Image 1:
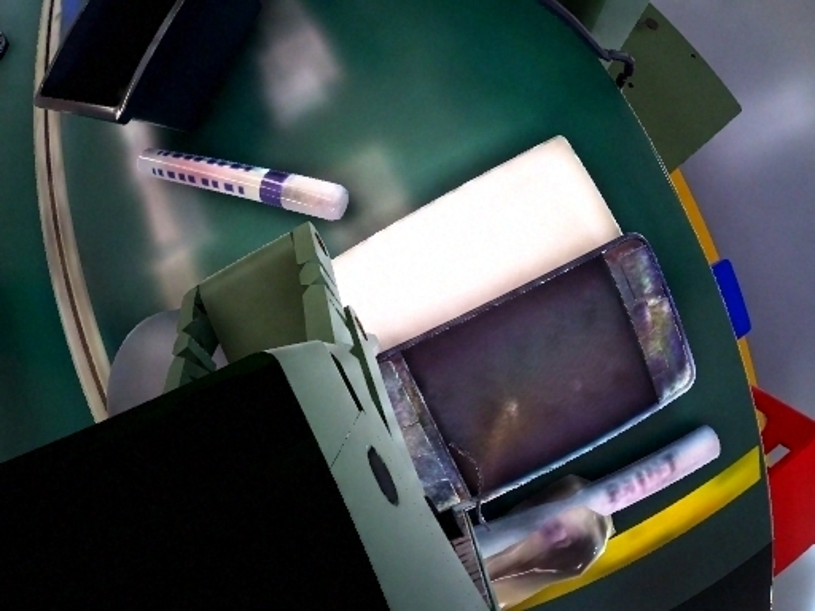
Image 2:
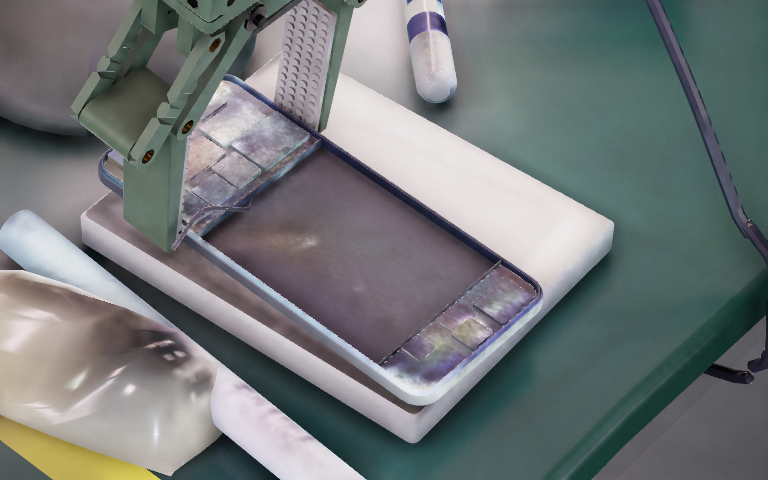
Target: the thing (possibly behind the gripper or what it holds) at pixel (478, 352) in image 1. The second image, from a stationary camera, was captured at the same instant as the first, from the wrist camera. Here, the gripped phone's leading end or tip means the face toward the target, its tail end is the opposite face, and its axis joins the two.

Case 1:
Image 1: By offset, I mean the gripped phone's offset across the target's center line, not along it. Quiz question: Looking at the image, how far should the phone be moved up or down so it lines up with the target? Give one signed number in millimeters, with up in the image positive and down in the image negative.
+17 mm
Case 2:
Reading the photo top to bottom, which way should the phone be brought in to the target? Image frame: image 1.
Toward the top
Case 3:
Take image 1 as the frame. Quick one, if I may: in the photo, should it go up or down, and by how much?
Up, 17 mm
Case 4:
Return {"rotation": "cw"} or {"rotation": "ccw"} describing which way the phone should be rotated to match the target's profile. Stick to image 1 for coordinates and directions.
{"rotation": "ccw"}
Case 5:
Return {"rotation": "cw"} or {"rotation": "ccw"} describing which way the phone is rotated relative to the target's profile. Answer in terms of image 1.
{"rotation": "cw"}
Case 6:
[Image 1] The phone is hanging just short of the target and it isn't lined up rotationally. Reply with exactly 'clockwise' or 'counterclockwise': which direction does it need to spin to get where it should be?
counterclockwise
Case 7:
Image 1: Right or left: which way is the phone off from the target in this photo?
It's off to the right.
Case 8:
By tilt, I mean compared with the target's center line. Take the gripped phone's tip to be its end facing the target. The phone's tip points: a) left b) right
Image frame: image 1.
a
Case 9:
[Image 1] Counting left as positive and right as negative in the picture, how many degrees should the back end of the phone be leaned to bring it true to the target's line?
2°
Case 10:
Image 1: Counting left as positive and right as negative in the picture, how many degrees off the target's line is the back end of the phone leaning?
-2°
